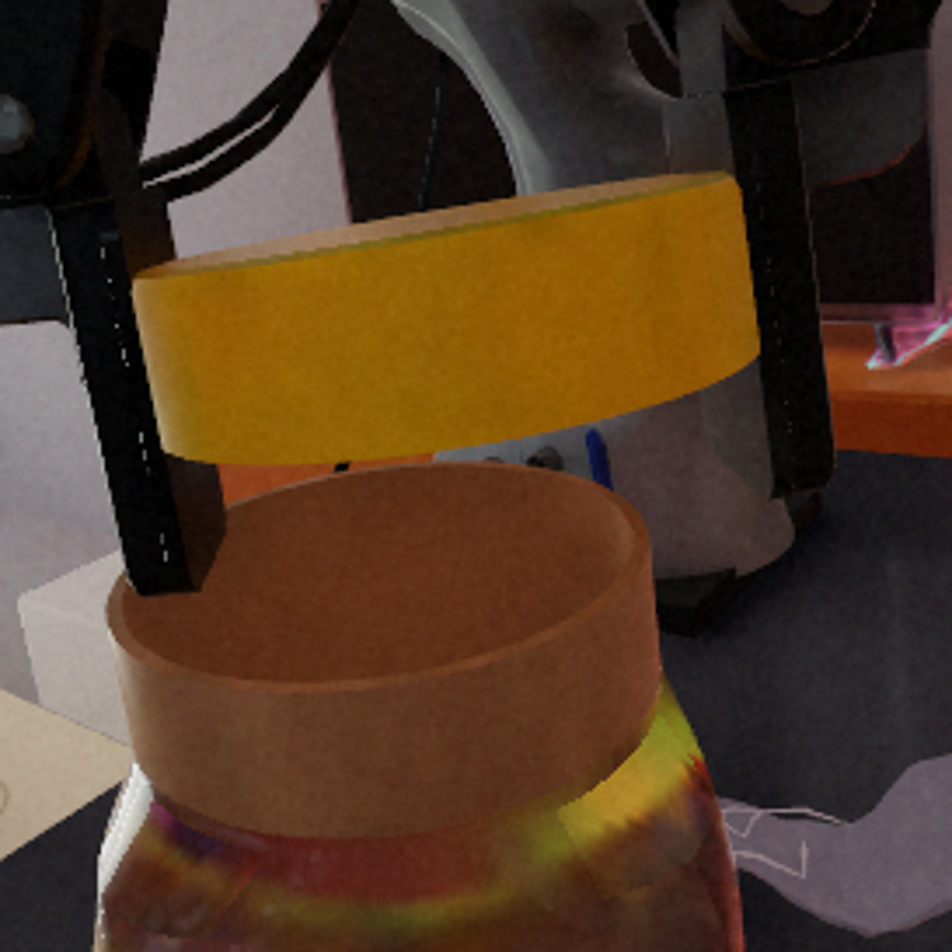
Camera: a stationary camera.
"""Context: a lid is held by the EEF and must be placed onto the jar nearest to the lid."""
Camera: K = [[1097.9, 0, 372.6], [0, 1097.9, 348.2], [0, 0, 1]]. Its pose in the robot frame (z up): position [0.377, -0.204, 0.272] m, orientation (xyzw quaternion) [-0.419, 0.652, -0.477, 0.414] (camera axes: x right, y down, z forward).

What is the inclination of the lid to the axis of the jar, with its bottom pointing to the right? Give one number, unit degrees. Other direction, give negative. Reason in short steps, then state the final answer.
Bottom at (450, 378)
10 mm back along its center line: (434, 279)
If it were straight, that would be at (437, 279)
The difference has a component of 2.9 px to the left
At about 10.22 px/mm, that's 2.9 / 10.22 = 0.3 mm
Its rear end leans asin(0.3 / 10) = 2° that way, so its bottom points to the right
Answer: 2

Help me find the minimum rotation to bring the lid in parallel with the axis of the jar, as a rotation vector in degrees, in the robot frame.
[0, -4, 0]

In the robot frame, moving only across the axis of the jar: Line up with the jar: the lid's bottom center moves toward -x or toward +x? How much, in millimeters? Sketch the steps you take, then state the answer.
Move to the right ≈ -9.9 mm, along [-0.30, -0.95, 0.00]
Move further from the camera ≈ -2.1 mm, along [0.95, -0.30, 0.00]
x: -9.9 × -0.3 + -2.1 × 0.95 = 1.0 mm
Answer: 1.0 mm +x

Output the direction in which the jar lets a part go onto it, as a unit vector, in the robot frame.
[0.00, 0.00, -1.00]

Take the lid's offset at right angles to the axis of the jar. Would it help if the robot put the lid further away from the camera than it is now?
No

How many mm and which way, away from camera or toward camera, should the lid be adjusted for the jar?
2.1 mm toward the camera.

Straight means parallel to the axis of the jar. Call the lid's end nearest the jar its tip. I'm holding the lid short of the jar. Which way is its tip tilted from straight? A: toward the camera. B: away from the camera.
A

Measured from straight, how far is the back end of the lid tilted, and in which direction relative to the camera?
4°, away from the camera
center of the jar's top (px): (375, 549)
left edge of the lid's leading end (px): (160, 426)
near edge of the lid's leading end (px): (477, 445)
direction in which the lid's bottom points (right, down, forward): [0.17, 0.98, 0.14]
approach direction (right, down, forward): [0.14, 0.97, 0.20]
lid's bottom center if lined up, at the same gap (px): (352, 396)
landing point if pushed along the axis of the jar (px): (470, 528)
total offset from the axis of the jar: 10.1 mm
